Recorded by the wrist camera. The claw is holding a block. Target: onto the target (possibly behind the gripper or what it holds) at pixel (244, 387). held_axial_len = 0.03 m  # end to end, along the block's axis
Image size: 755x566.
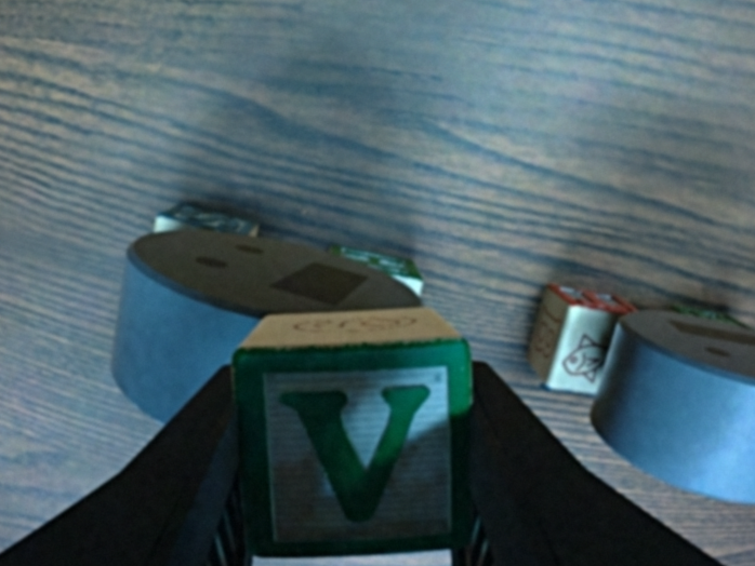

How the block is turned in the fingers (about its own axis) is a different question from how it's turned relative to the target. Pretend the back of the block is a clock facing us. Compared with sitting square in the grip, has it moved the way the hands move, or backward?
It has moved backward, 2.1°.
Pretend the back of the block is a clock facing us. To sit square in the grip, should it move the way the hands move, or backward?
It should move the way the hands move, 2.1°.
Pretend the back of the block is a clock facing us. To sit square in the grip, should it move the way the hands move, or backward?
It should move the way the hands move, 2.1°.
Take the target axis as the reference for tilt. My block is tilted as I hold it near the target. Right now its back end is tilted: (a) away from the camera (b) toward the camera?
b
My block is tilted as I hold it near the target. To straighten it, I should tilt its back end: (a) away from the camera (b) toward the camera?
a
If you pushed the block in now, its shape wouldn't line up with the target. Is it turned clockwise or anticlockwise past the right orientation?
It's turned anticlockwise past it.
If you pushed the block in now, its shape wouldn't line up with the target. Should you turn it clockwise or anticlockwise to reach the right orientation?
Turn it clockwise.
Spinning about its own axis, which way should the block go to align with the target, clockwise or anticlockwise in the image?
It should go clockwise.
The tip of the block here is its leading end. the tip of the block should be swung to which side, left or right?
left
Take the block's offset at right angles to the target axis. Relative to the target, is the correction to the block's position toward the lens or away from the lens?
Away from the lens
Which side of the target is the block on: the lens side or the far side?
the lens side
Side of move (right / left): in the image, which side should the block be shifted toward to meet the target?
Left
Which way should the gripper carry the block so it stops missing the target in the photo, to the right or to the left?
It should carry it to the left.
